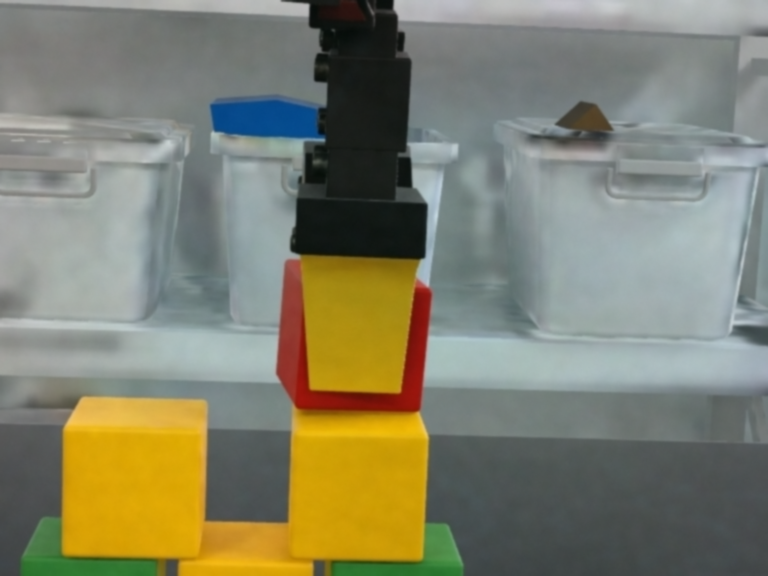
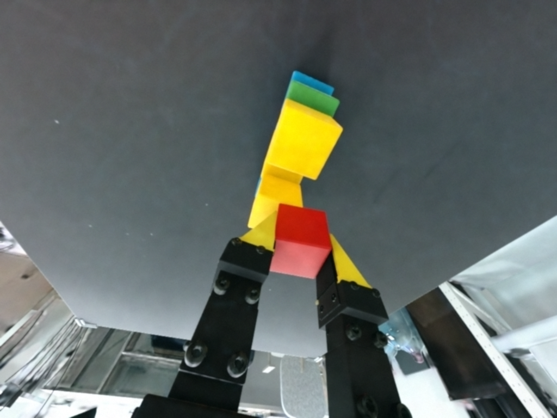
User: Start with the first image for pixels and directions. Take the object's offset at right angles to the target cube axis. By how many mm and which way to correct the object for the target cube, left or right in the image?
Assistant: 3.1 mm right
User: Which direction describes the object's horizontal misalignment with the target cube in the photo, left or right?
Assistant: Left
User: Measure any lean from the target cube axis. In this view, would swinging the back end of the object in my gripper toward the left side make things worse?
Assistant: No
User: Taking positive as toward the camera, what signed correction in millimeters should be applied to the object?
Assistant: +15.5 mm
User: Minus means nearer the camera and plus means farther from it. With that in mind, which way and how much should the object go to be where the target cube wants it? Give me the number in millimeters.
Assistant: -15.5 mm
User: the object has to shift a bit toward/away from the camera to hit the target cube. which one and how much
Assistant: toward, 15.5 mm
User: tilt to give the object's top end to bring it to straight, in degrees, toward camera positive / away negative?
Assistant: -3°
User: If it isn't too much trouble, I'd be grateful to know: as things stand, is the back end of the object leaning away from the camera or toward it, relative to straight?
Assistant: Toward
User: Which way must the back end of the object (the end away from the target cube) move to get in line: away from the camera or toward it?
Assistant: Away from the camera
